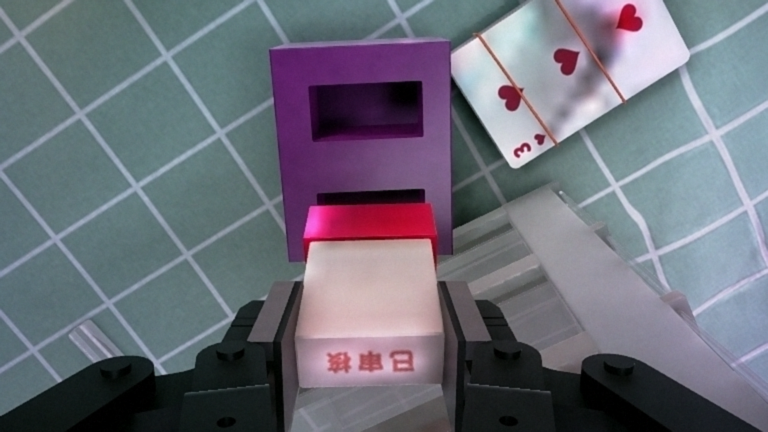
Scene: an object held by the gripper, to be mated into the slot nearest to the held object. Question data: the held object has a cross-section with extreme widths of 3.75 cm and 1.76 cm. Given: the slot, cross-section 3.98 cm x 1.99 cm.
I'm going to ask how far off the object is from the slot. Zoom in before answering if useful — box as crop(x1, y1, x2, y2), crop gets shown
crop(200, 70, 520, 390)
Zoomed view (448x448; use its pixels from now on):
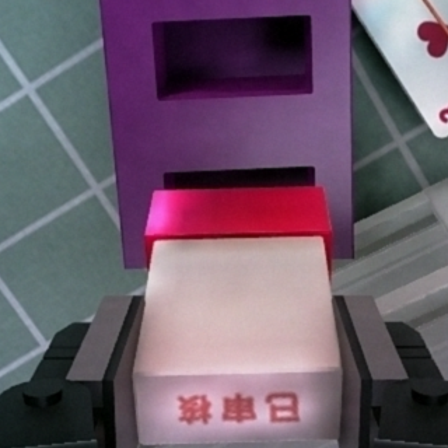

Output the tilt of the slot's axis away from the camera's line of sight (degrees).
17

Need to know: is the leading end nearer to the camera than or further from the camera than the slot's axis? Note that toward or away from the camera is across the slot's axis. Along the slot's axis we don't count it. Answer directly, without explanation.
Nearer

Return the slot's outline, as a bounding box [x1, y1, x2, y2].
[162, 165, 316, 244]

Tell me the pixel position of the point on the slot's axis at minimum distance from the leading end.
(240, 252)

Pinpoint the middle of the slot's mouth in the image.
(240, 205)

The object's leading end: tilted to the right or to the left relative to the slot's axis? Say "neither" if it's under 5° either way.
neither

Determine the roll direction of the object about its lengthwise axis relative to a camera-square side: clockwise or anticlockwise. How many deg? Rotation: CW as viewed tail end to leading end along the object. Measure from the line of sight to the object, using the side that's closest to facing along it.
2° anticlockwise

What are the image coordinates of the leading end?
(239, 222)

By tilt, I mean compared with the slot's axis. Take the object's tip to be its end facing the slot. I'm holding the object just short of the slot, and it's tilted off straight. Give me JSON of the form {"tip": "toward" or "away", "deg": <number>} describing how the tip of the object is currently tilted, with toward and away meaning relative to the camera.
{"tip": "toward", "deg": 9}

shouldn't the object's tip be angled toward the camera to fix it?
no

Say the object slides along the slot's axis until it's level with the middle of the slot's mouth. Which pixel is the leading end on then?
(240, 179)

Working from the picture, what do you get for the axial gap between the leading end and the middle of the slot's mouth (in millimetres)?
35.8

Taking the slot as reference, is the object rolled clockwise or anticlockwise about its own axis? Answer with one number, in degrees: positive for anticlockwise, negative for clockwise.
-1

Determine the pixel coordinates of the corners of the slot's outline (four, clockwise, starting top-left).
(162, 172), (314, 165), (316, 237), (168, 244)

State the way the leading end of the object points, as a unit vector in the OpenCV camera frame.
[-0.01, -0.45, 0.89]

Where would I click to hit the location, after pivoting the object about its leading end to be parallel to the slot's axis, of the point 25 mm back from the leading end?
(239, 263)
